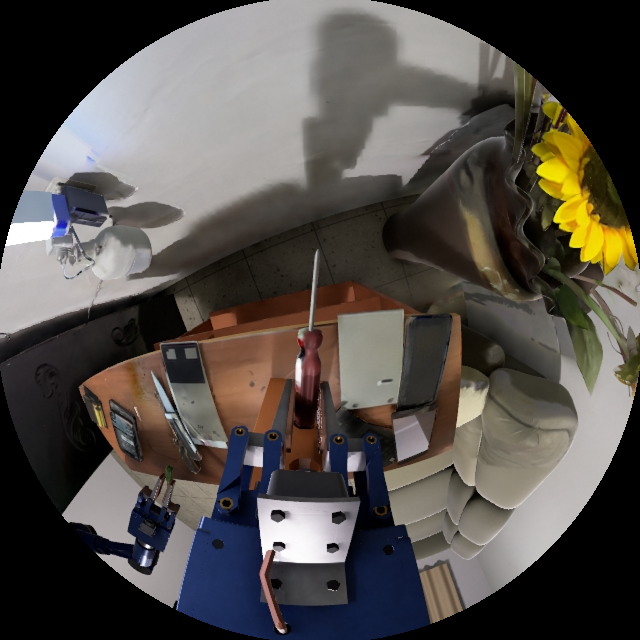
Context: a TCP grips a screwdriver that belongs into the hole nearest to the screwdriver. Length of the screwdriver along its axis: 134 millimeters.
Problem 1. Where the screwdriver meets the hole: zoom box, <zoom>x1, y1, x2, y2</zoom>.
<zoom>240, 340, 370, 470</zoom>
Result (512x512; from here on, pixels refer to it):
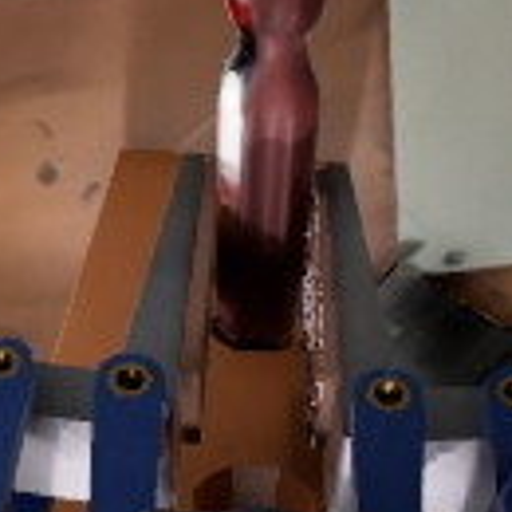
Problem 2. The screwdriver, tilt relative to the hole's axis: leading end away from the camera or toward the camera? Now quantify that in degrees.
away, 6°
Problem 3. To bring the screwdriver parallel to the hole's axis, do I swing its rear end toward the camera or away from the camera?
away
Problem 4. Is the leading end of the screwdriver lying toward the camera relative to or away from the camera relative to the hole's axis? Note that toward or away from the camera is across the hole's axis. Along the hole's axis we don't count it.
toward
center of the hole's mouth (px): (258, 318)
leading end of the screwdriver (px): (257, 315)
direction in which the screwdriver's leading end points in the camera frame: [-0.08, 0.93, 0.35]
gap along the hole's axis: 5 mm
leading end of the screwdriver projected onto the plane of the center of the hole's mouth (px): (256, 330)
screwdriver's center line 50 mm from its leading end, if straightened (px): (268, 112)
